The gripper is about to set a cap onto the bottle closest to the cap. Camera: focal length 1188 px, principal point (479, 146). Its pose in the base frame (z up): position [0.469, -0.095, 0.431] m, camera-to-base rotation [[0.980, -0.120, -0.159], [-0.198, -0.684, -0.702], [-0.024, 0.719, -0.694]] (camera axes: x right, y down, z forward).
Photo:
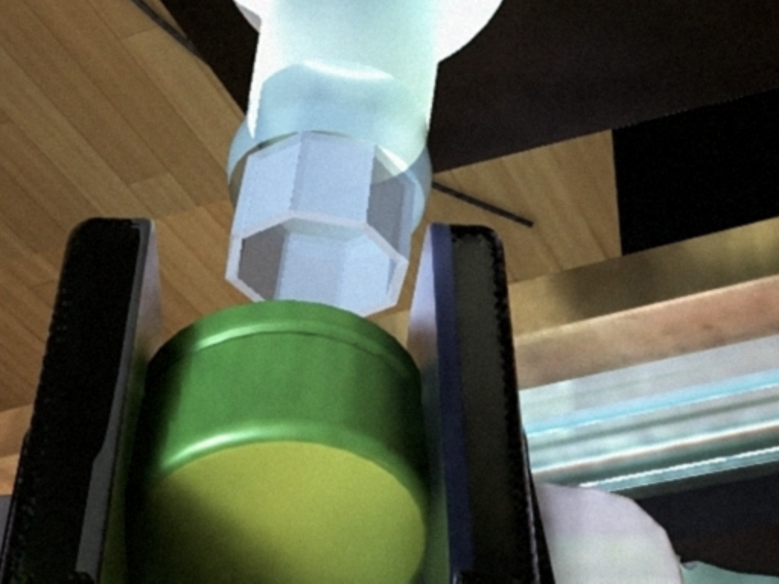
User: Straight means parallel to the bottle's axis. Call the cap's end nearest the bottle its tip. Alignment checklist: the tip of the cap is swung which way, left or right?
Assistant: left
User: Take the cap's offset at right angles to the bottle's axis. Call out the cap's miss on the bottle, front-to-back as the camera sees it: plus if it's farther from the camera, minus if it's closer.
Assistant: -12.7 mm
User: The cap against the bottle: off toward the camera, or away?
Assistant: toward the camera
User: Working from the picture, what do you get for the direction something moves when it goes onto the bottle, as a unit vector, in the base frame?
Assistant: [0.00, 0.00, -1.00]
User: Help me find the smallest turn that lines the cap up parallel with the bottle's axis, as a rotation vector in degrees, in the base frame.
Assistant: [12, -11, 0]
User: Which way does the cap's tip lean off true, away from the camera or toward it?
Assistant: Away
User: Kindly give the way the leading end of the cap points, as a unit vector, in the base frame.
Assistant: [-0.18, -0.21, -0.96]
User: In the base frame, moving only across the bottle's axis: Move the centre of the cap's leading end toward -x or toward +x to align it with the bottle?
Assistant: -x
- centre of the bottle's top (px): (316, 270)
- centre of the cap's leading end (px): (282, 411)
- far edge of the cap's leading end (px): (271, 511)
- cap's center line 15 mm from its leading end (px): (278, 538)
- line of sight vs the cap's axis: 44 degrees
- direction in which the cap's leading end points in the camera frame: [-0.11, -0.53, 0.84]
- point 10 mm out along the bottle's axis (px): (305, 341)
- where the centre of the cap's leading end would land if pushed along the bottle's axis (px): (316, 200)
